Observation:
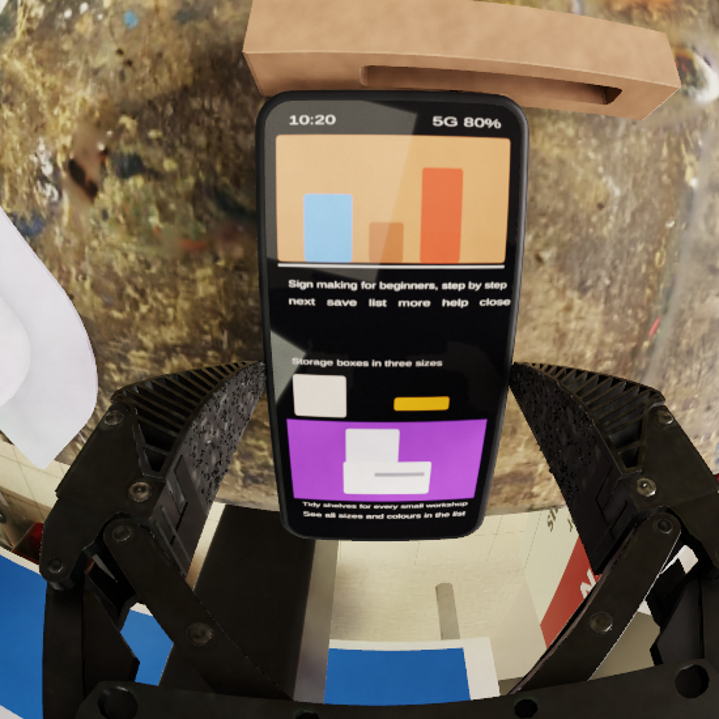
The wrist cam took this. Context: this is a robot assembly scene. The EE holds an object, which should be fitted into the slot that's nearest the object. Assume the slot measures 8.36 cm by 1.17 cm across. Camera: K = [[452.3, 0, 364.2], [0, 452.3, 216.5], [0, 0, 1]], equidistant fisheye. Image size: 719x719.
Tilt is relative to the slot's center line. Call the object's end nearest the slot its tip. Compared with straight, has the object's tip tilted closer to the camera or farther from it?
Closer to the camera.
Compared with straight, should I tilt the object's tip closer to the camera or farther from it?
Farther from the camera.
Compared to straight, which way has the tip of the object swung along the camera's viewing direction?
Toward the camera
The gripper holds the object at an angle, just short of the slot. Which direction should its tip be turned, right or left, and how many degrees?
Left, 3 degrees
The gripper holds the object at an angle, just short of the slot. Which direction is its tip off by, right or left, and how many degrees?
Right, 3 degrees
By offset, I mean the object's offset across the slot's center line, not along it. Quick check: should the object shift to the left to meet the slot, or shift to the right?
It should shift to the right.
